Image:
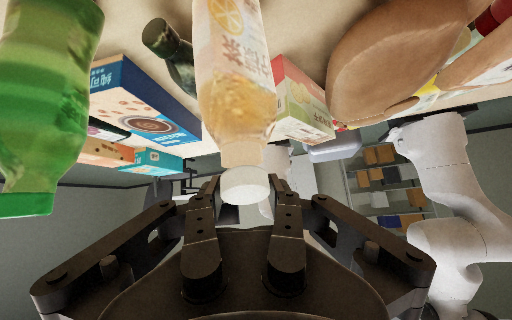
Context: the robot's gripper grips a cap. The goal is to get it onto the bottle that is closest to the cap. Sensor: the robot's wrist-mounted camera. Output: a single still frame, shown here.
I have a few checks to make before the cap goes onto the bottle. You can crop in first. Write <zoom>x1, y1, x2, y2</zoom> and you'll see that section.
<zoom>190, 130, 290, 230</zoom>
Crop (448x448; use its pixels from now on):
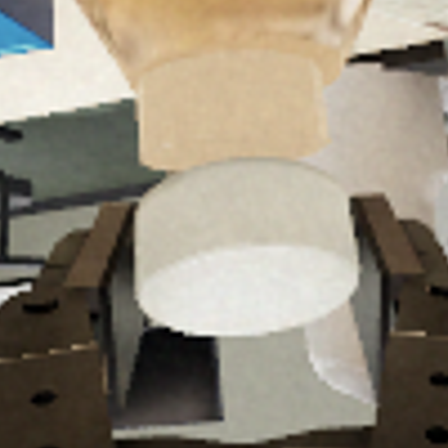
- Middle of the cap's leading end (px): [242, 211]
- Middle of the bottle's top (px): [236, 154]
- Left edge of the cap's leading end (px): [136, 221]
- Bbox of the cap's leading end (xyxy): [136, 154, 346, 258]
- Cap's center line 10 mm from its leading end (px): [247, 260]
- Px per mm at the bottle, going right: 5.7
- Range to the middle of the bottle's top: 14.7 cm
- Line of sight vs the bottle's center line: 77°
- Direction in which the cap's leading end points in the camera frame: [-0.12, -0.83, 0.55]
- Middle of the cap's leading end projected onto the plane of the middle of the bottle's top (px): [238, 164]
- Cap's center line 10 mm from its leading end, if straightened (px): [247, 265]

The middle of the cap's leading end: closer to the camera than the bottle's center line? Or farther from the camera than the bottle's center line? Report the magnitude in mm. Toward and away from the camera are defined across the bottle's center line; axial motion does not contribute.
Hard to tell from this view: somewhere between 0 mm and 15 mm farther. A closer look or another angle would help.

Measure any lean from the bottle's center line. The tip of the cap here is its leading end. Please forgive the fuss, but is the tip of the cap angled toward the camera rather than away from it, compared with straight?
No

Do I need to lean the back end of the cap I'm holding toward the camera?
No.
